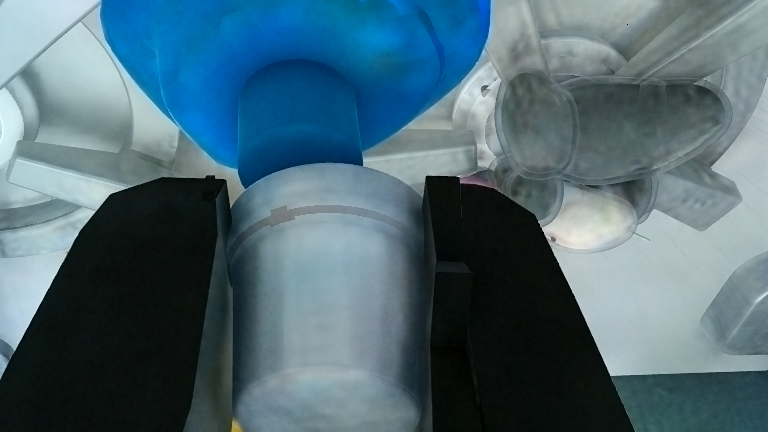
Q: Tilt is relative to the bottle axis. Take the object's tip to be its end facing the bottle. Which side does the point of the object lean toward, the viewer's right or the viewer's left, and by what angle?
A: The viewer's right, 4°
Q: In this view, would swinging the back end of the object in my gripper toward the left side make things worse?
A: Yes
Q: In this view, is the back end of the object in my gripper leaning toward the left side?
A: Yes
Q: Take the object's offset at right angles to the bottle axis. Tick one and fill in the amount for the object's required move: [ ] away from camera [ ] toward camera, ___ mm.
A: Toward camera, 2 mm
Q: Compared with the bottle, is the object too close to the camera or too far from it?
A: Too far
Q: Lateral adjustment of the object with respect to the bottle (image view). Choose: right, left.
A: Left
